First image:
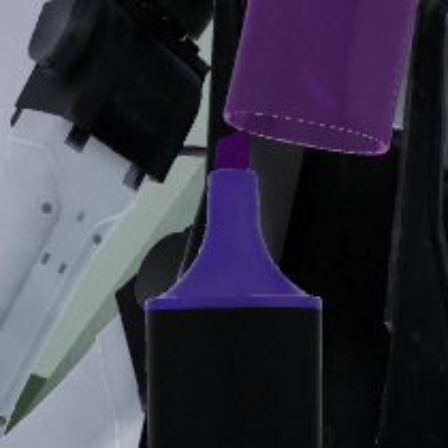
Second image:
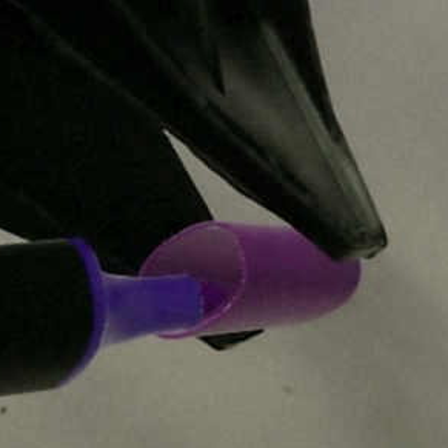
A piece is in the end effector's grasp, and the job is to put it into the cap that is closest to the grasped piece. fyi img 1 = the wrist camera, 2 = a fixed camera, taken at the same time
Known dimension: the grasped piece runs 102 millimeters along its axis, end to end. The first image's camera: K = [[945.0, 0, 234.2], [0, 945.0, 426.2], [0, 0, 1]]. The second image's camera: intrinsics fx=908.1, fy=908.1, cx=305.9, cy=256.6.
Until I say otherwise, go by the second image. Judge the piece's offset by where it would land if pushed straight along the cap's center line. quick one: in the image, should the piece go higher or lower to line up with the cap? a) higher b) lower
a

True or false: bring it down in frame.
False

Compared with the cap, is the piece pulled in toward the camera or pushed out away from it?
Pulled in

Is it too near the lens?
Yes

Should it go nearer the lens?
No

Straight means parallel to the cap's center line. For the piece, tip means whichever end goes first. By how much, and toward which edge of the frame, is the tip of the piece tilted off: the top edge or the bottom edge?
3° toward the top edge

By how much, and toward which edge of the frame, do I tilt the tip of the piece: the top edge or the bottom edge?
3° toward the bottom edge

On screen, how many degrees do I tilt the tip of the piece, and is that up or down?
3°, down

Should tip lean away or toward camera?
away
